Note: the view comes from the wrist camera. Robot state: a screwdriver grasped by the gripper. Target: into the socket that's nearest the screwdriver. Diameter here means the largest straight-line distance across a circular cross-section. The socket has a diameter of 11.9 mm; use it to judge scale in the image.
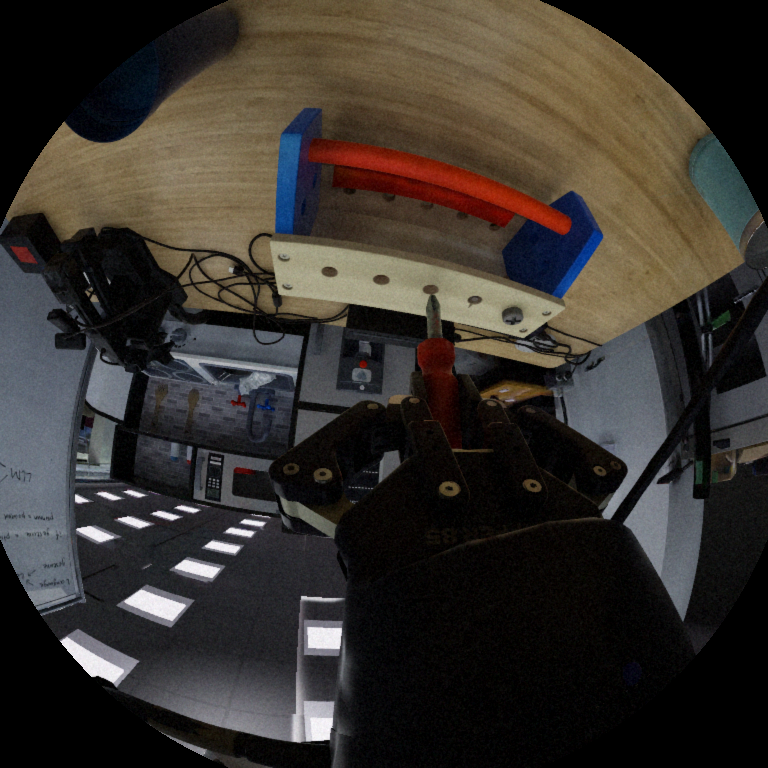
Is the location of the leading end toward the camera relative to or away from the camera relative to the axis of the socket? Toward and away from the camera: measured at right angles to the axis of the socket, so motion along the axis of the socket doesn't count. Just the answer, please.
toward

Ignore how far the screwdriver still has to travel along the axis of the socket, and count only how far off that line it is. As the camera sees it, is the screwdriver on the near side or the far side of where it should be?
the near side

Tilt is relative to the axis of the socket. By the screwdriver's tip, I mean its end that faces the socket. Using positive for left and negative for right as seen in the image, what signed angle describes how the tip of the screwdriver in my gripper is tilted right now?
2°

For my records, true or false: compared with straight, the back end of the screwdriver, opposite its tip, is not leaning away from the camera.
True
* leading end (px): (432, 296)
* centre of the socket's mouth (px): (430, 289)
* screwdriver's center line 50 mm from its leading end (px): (435, 346)
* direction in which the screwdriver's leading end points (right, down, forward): [0.06, -0.86, 0.50]
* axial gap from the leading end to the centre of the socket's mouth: 9.0 mm
